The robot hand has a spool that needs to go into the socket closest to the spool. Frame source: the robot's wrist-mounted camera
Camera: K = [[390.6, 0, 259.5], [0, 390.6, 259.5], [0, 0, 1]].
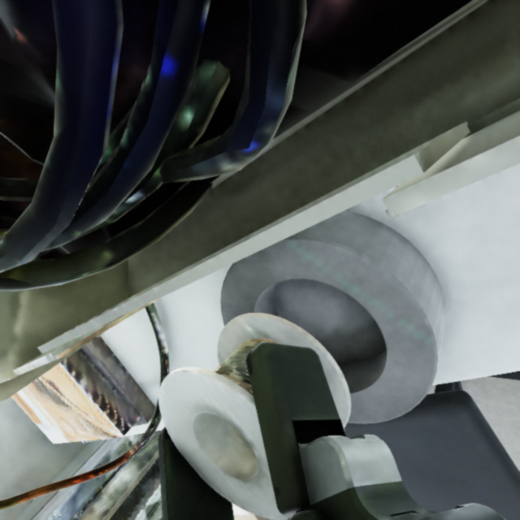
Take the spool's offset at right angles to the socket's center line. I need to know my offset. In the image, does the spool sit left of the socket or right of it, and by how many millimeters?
Left of it, 3 mm
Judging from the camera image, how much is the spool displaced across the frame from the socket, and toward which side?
3 mm toward the left
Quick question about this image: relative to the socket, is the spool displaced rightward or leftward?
It's displaced leftward.
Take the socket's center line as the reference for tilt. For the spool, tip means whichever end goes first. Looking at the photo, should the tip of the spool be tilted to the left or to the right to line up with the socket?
To the left.
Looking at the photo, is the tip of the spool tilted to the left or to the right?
To the right.
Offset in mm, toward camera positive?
-4 mm
